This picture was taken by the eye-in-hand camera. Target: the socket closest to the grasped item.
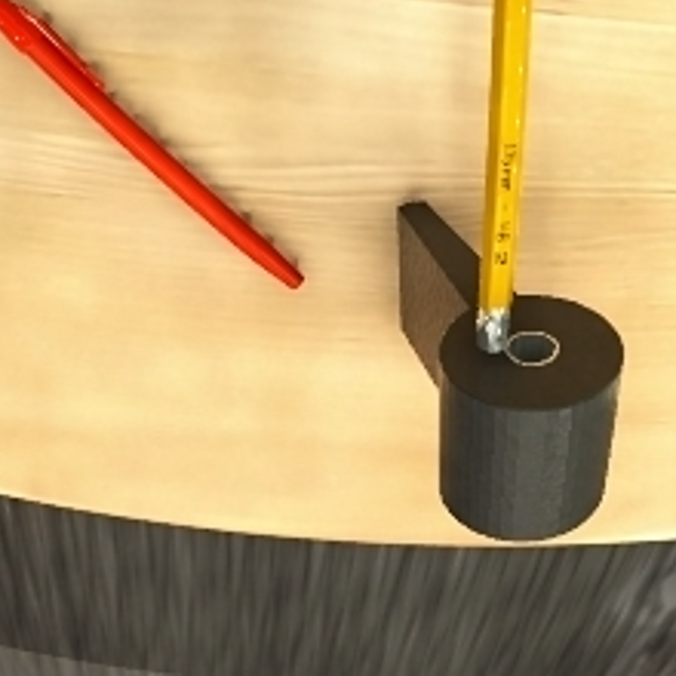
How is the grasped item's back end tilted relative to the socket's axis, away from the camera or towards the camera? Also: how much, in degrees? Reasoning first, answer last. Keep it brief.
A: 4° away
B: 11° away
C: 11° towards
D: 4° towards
If it were straight, the grasped item would be seen about 51° from end-on
It's seen about 47° from end-on
Its back end leans 51 - 47 = 4° towards the camera, so its leading end points away from the camera
Final answer: D

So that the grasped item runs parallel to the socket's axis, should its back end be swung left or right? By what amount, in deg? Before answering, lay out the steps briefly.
Leading end at (492,341)
50 mm back along its center line: (504,173)
If it were straight, that would be at (496,165)
The difference has a component of 8.1 px right
At about 4.6 px/mm, that's 8.1 / 4.6 = 1.8 mm
Its back end leans asin(1.8 / 50) = 2° that way, so its leading end points left
Final answer: 2° left

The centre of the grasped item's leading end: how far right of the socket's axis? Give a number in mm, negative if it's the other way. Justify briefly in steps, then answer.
Leading end at (492,341), socket at (531,347)
Gap along the axis ≈ 1.8 mm
Pushed straight in, it lands at (492,347)
Its miss has a component of 39.7 px left
Scale that way ≈ 4.09 px/mm
Offset = 39.7 / 4.09 = 9.7 mm
Final answer: -9.7
